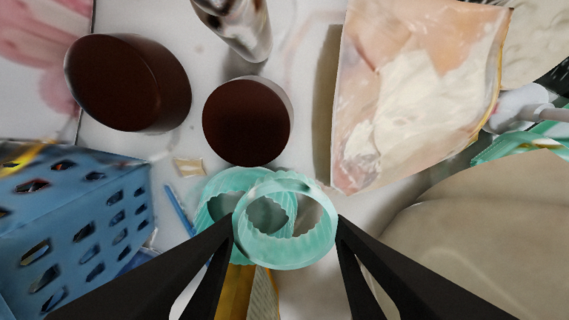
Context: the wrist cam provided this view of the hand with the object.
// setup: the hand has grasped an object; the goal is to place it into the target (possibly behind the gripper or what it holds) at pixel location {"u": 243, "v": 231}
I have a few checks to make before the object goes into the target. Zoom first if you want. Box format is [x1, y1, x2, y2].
[140, 10, 450, 320]
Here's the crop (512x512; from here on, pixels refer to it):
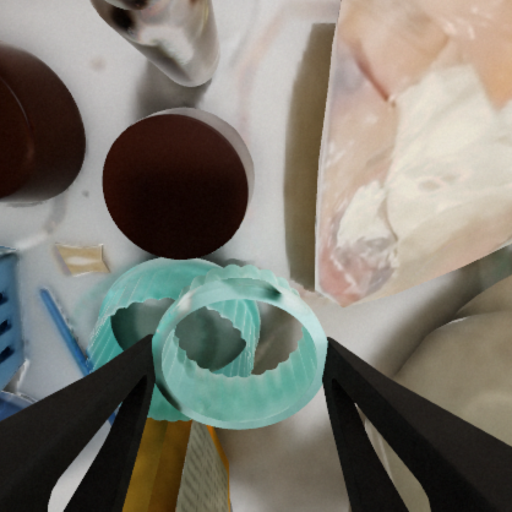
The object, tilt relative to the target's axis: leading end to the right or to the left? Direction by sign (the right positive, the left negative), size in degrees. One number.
0
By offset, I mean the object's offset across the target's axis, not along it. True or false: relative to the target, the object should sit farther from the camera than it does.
True
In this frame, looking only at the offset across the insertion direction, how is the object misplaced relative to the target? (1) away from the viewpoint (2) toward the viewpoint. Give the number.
2
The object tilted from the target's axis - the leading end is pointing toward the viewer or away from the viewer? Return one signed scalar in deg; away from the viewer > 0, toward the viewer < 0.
0
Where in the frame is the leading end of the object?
(239, 326)
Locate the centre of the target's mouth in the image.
(170, 365)
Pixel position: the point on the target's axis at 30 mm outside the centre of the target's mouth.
(154, 423)
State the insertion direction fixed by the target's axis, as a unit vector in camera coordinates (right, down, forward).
[-0.01, -0.37, 0.93]
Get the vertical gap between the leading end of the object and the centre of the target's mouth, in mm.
1.6 mm
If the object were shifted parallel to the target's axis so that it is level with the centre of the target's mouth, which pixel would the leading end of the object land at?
(238, 324)
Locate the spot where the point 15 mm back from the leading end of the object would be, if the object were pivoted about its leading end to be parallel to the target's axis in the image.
(239, 349)
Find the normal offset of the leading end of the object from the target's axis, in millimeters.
41.5 mm
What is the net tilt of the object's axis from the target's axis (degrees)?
0°
